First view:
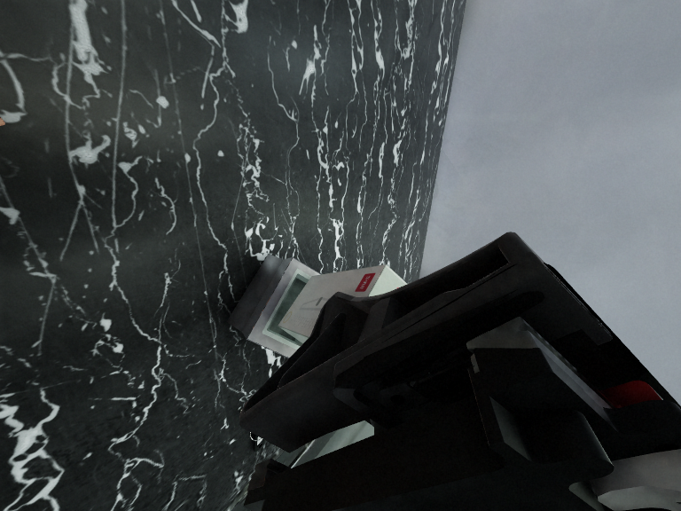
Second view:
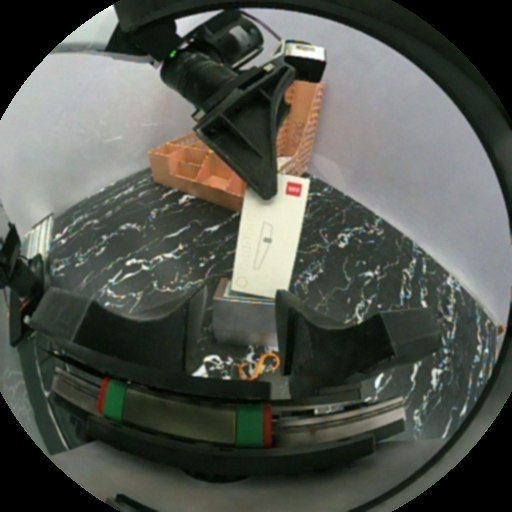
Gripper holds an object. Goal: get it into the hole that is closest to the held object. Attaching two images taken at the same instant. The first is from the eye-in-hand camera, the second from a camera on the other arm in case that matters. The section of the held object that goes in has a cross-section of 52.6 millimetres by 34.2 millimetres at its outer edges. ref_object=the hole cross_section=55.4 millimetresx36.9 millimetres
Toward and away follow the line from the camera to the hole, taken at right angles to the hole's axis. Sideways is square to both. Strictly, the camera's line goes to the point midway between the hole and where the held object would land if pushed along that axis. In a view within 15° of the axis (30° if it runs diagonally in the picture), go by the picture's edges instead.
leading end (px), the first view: [310, 310]
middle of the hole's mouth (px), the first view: [300, 310]
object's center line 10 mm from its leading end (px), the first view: [314, 311]
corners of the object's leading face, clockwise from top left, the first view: [311, 275], [338, 297], [308, 347], [277, 325]
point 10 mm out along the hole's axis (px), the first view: [303, 311]
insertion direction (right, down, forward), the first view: [-0.43, 0.08, 0.90]
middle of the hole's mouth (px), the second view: [255, 290]
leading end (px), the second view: [259, 288]
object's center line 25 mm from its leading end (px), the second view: [263, 265]
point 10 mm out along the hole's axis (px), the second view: [256, 282]
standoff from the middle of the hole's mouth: 5.7 mm
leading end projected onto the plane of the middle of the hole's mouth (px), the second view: [259, 293]
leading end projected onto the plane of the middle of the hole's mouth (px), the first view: [307, 310]
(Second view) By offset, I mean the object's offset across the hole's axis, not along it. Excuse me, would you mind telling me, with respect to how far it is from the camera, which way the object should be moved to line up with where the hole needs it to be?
Farther from the camera
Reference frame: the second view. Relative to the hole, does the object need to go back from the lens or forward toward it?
Back from the lens, 6.2 mm.
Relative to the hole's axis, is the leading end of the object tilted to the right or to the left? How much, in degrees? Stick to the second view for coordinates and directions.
3° left
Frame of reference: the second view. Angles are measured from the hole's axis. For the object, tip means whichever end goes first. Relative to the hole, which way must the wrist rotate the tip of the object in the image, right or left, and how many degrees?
Right, 3 degrees
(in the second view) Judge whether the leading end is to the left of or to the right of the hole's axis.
right
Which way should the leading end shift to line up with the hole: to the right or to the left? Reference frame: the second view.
left
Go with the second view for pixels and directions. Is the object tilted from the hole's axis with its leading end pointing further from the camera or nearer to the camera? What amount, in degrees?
1° further
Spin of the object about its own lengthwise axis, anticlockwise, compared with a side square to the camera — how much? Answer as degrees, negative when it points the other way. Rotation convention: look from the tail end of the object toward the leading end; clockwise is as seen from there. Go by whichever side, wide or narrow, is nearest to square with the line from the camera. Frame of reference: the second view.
-1
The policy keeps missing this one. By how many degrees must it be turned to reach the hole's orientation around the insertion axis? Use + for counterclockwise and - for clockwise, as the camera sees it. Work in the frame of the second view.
8°
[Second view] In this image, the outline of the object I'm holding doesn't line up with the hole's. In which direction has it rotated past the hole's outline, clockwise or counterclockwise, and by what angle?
Clockwise, 8°.
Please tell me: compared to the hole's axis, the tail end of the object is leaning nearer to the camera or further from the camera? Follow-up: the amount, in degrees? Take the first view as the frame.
2° further
